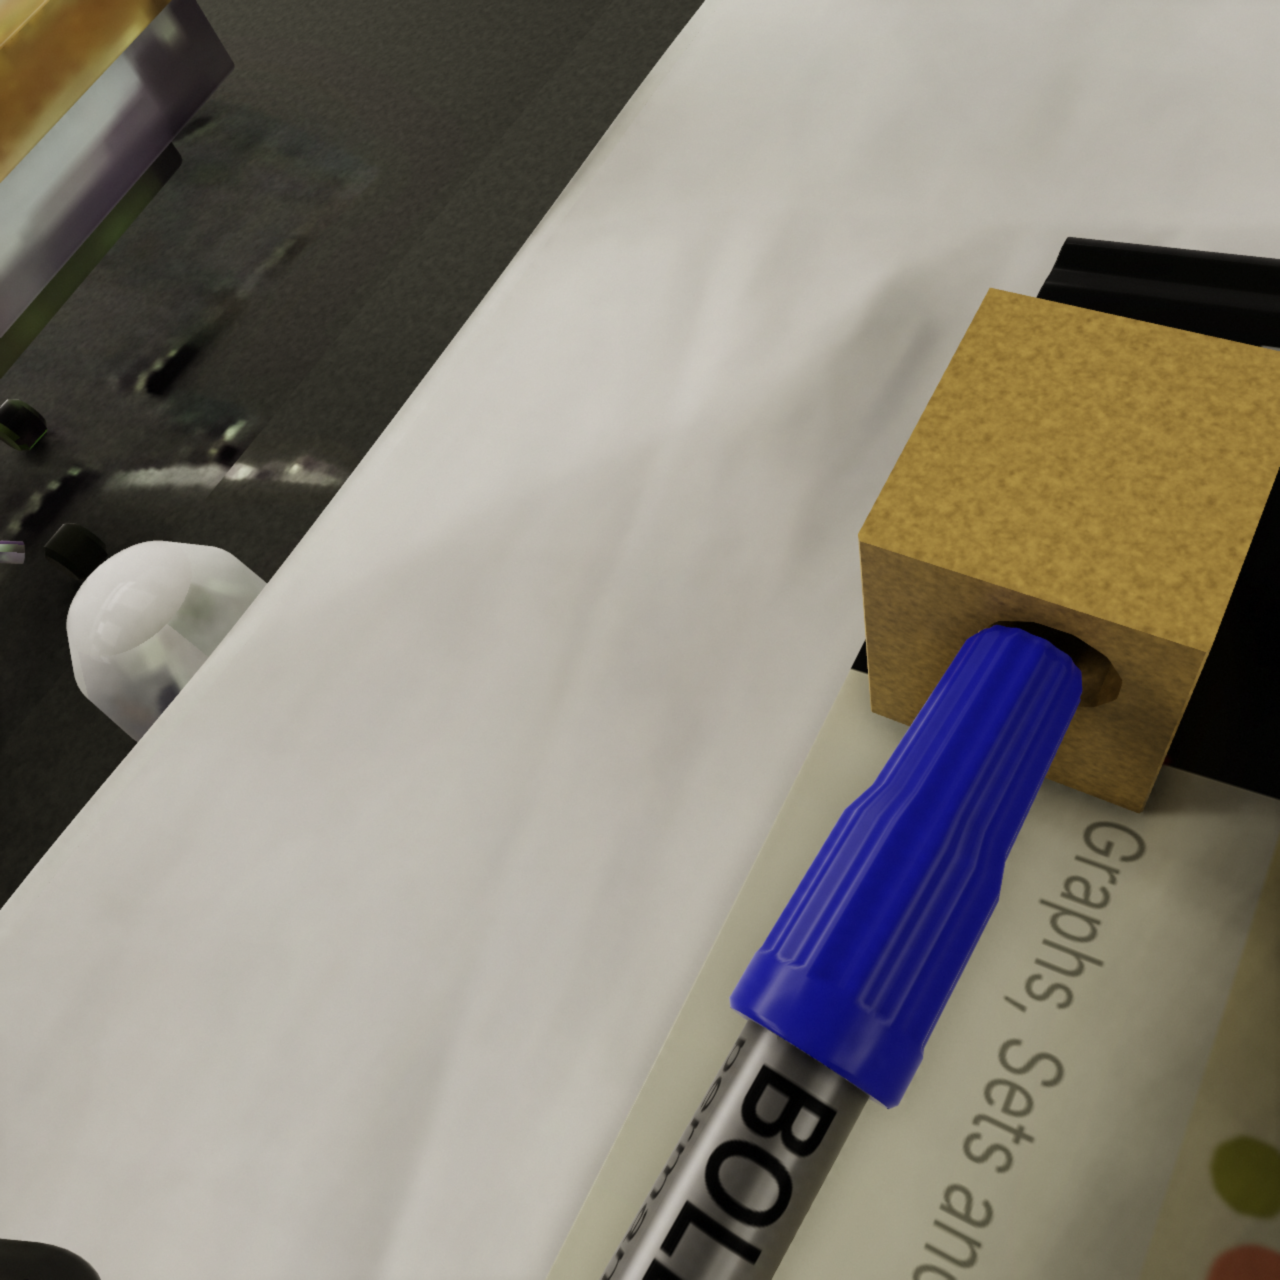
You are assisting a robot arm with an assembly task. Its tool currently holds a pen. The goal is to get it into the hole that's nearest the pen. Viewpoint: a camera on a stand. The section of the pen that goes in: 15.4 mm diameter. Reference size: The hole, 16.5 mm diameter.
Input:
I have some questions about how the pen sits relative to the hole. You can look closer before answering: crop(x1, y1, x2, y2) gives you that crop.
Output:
crop(690, 470, 1280, 1060)
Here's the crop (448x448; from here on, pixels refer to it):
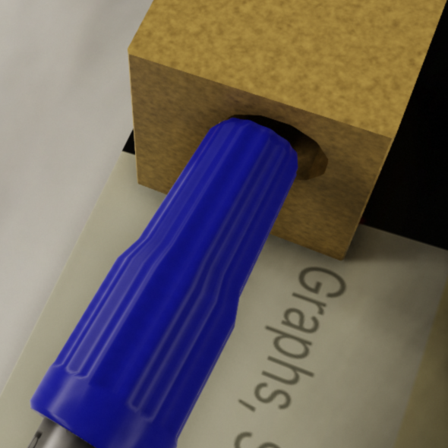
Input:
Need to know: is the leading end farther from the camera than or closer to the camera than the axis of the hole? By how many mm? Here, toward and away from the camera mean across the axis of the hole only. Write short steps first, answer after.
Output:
Leading end at (258, 141), hole at (270, 148)
Gap along the axis ≈ 1.6 mm
Pushed straight in, it lands at (262, 132)
Its miss has a component of 11.4 px closer to the camera
Scale that way ≈ 3.29 px/mm
Offset = 11.4 / 3.29 = 3.5 mm
Final answer: 3.5 mm closer
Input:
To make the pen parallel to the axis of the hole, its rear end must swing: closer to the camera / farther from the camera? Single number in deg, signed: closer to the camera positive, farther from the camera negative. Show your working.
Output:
If it were straight, the pen would be seen about 61° from end-on
It's seen about 67° from end-on
Its rear end leans 67 - 61 = 6° farther from the camera, so its leading end points closer to the camera
Final answer: 6
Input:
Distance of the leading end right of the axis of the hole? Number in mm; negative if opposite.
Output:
-2.0
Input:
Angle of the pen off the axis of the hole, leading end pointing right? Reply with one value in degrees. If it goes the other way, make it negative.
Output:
5
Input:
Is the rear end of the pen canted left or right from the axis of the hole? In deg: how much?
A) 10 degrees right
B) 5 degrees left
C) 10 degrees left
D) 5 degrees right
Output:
B
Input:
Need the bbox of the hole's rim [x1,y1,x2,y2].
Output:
[217, 114, 328, 180]
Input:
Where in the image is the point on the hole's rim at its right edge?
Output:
(326, 170)
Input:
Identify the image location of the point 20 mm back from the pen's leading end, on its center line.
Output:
(195, 256)
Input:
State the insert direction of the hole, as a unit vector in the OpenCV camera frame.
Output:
[0.48, -0.80, 0.36]
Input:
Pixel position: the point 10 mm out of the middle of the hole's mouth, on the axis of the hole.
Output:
(246, 203)
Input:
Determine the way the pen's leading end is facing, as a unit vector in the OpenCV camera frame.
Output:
[0.53, -0.81, 0.24]
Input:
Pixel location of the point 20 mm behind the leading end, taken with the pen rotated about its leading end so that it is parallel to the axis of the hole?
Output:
(207, 256)
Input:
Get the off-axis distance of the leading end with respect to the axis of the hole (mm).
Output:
4.0
